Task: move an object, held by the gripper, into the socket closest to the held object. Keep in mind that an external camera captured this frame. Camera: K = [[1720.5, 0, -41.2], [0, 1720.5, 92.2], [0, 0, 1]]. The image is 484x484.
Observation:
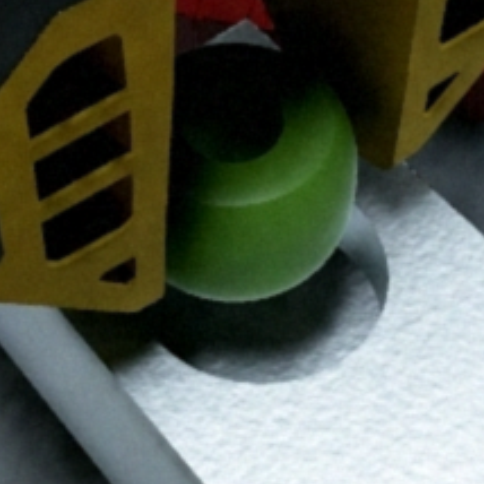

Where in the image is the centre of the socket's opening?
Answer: (257, 270)
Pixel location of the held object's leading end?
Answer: (231, 218)
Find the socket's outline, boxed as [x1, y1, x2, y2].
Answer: [129, 167, 388, 383]
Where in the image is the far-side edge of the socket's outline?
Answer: (256, 167)
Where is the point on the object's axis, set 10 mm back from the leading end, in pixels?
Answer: (232, 170)
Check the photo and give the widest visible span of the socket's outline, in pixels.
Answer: 260
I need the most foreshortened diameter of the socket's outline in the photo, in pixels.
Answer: 215
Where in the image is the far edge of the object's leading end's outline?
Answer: (232, 134)
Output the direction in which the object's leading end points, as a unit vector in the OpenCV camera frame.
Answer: [0.12, 0.61, 0.78]
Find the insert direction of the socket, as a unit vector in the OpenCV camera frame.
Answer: [0.13, 0.63, 0.77]
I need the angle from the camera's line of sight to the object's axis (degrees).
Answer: 34
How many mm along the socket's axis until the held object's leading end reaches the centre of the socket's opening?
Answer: 4.8 mm
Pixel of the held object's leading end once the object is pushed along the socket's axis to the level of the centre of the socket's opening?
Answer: (231, 240)
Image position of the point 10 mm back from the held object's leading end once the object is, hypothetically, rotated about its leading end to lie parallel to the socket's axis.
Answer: (231, 169)
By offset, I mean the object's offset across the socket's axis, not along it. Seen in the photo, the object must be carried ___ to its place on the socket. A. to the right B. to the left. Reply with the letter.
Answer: A
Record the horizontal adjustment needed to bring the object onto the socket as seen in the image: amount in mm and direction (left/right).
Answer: 3.1 mm right
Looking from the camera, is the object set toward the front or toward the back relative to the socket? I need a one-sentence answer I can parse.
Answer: It is set toward the back.
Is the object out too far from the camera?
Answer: Yes
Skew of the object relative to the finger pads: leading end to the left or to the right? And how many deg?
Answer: 0 degrees
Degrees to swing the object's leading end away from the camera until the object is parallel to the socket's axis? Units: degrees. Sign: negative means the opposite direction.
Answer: -1
